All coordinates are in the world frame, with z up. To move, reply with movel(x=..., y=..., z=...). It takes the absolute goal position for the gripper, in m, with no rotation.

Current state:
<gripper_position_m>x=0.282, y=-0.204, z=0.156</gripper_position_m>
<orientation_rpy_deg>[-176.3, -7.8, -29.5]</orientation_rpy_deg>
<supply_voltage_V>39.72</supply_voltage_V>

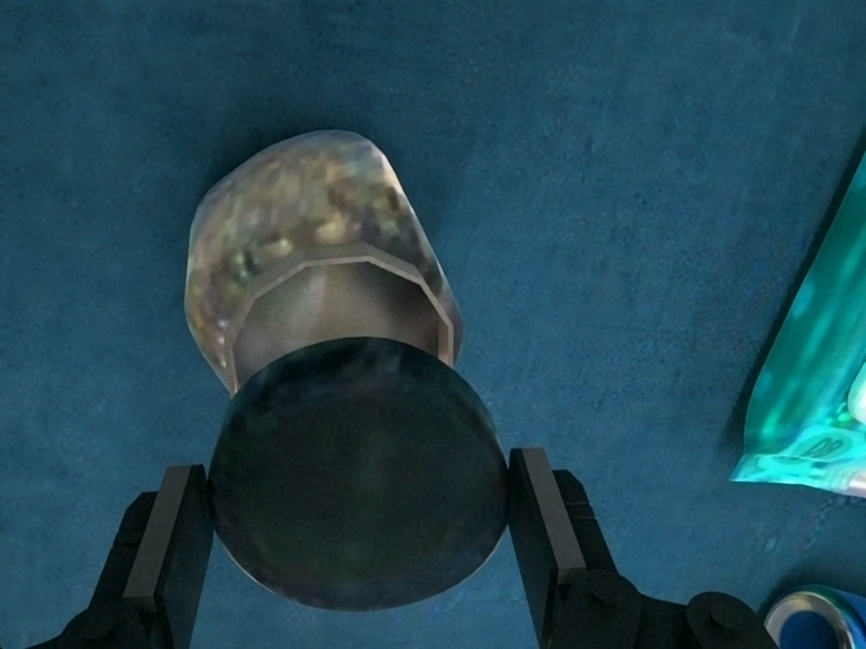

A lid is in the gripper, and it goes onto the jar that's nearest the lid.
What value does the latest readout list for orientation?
[-176.3, -7.8, -29.5]

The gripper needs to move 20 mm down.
movel(x=0.282, y=-0.204, z=0.136)
